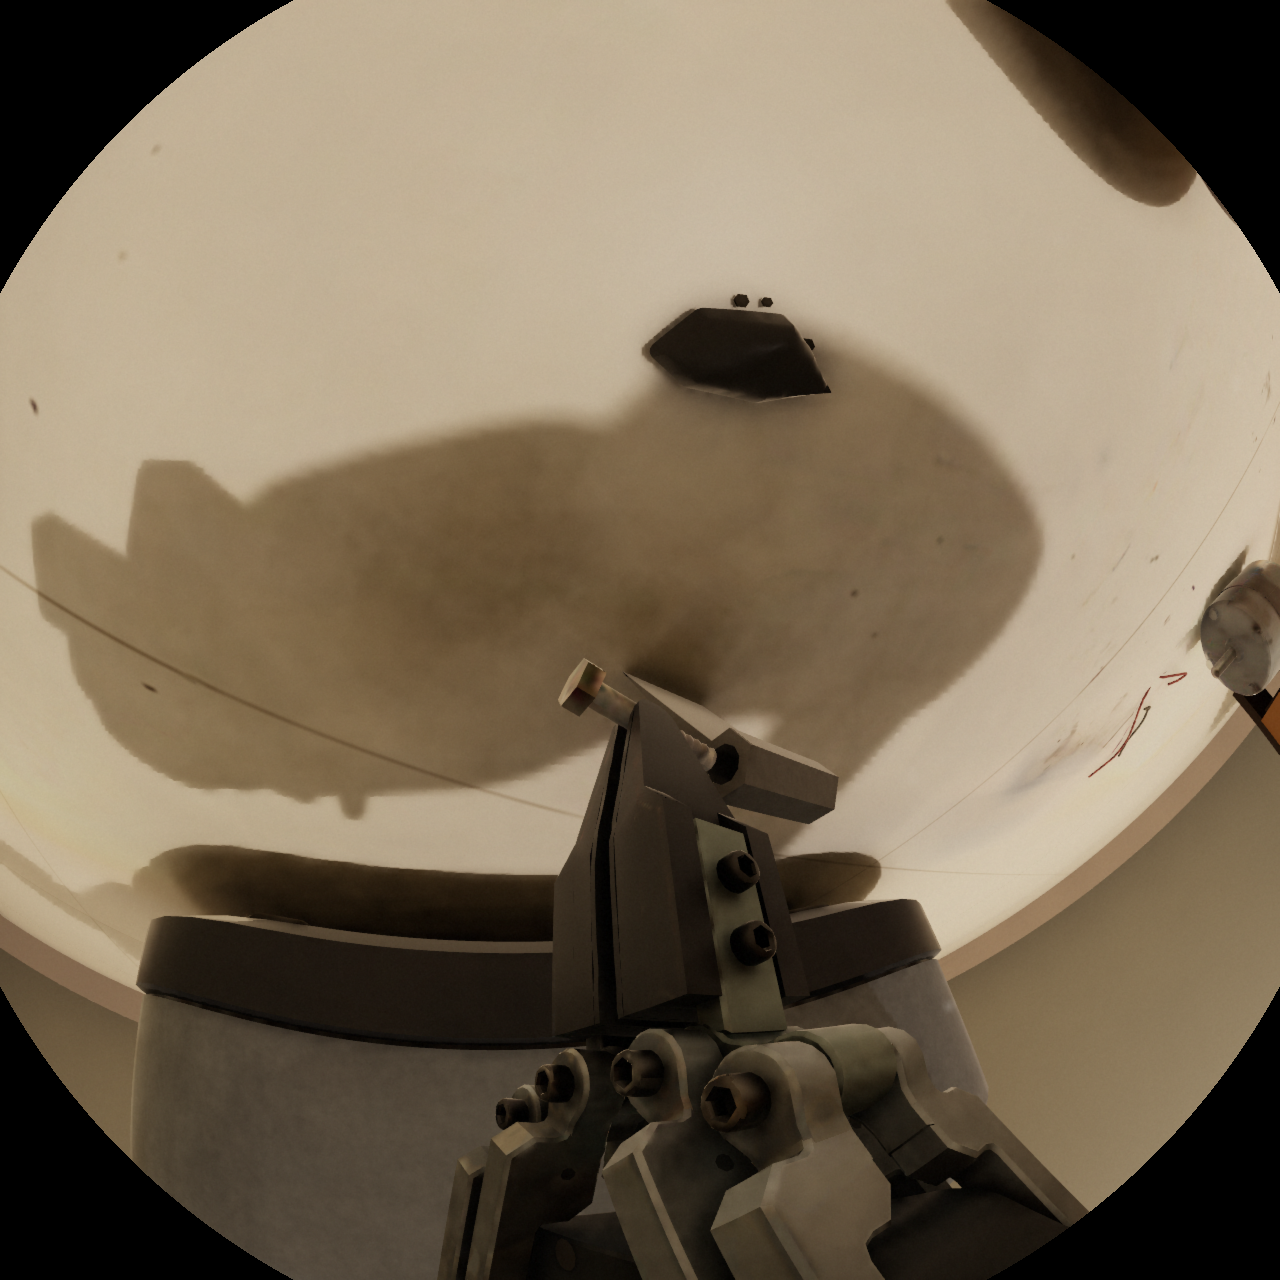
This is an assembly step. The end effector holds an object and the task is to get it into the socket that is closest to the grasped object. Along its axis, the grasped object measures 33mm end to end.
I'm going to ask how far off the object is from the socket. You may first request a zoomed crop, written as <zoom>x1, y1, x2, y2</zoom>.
<zoom>560, 650, 760, 850</zoom>
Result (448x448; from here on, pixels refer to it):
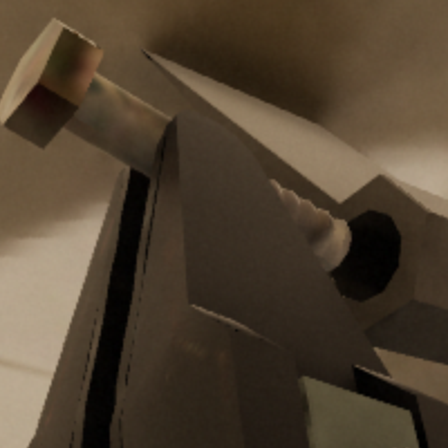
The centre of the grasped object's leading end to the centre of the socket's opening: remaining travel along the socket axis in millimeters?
4.0 mm
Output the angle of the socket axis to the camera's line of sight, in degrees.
46
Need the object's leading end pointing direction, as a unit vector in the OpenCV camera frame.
[0.81, 0.52, 0.27]
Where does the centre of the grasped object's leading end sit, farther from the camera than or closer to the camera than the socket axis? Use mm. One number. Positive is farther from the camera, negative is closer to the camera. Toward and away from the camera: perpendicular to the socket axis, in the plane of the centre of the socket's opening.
0.1
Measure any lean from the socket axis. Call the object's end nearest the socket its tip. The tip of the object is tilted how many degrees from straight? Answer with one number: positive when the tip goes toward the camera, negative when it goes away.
+12°
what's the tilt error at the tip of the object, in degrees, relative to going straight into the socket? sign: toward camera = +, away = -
+12°
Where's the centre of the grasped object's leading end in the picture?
(334, 249)
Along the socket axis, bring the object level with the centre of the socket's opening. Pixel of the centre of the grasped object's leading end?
(363, 259)
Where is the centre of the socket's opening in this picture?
(365, 255)
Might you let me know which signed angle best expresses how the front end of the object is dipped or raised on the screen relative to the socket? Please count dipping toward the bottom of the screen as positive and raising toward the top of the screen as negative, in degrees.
+10°
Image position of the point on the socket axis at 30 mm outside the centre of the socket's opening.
(106, 165)
